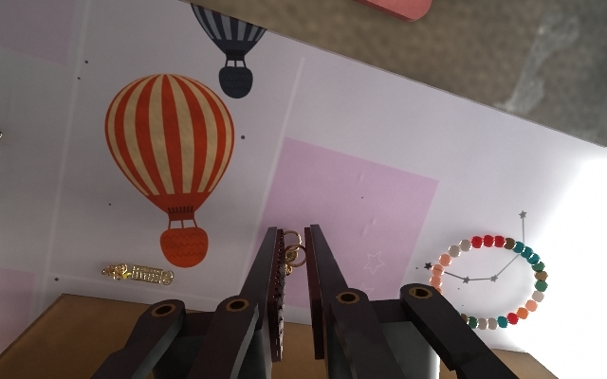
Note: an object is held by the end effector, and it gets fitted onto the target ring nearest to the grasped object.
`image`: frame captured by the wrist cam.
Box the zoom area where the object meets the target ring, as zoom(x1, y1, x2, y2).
zoom(230, 200, 330, 300)
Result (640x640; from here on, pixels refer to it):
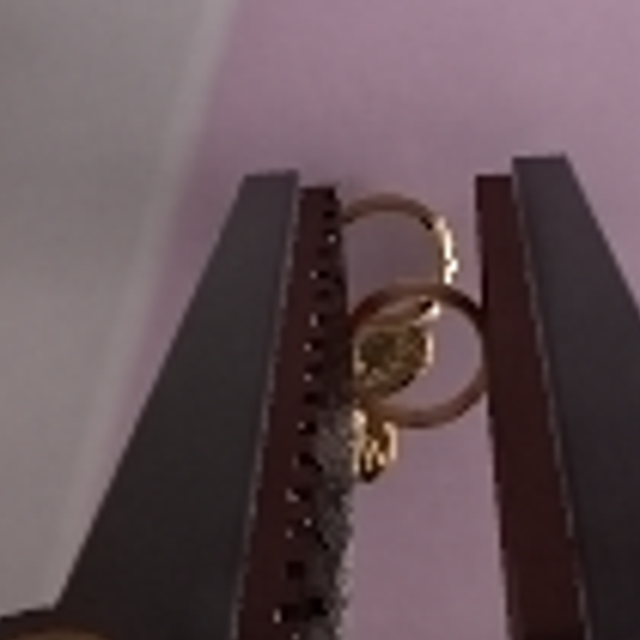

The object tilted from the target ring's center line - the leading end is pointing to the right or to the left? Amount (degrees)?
right, 9°
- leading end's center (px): (413, 349)
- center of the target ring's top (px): (388, 270)
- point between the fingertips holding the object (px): (415, 313)
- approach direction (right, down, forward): [-0.18, -0.23, 0.96]
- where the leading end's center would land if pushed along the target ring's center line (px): (385, 272)
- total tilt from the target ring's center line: 9°
